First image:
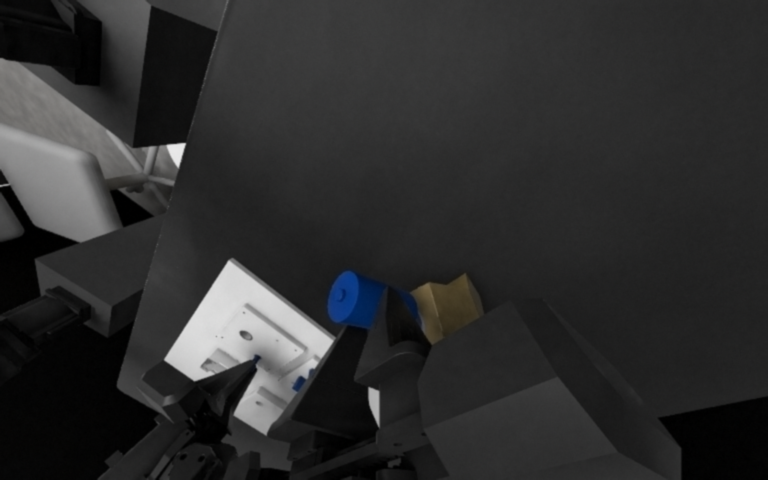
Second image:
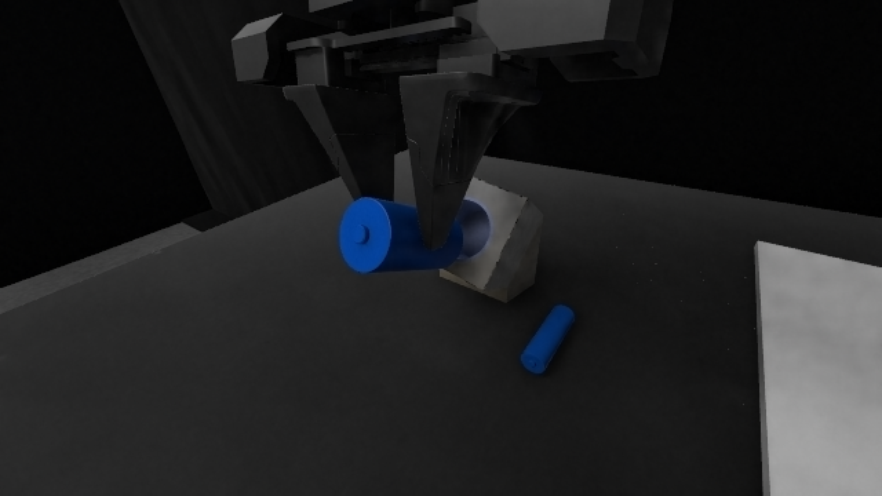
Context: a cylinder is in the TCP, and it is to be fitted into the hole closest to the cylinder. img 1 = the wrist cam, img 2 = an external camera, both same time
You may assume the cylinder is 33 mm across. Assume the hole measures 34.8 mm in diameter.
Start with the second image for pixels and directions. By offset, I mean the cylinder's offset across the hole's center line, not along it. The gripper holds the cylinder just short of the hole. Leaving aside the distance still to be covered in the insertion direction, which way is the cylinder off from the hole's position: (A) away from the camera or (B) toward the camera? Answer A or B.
A
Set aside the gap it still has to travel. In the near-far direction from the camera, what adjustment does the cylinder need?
Move it nearer the camera.
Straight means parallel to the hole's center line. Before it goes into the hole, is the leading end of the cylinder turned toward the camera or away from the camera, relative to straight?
toward
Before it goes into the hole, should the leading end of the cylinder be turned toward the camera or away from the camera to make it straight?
away
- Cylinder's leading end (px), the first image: (401, 312)
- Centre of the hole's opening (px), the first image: (406, 328)
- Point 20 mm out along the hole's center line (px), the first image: (387, 328)
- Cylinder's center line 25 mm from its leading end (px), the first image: (379, 305)
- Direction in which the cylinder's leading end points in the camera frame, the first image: [0.71, 0.38, 0.60]
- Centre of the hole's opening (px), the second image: (461, 229)
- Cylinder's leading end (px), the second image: (439, 240)
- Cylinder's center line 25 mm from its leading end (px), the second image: (411, 238)
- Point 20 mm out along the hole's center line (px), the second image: (447, 224)
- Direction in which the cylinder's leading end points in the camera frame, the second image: [0.57, 0.02, 0.82]
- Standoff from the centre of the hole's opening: 8.2 mm
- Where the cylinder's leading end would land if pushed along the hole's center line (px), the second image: (445, 241)
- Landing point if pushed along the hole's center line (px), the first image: (409, 312)
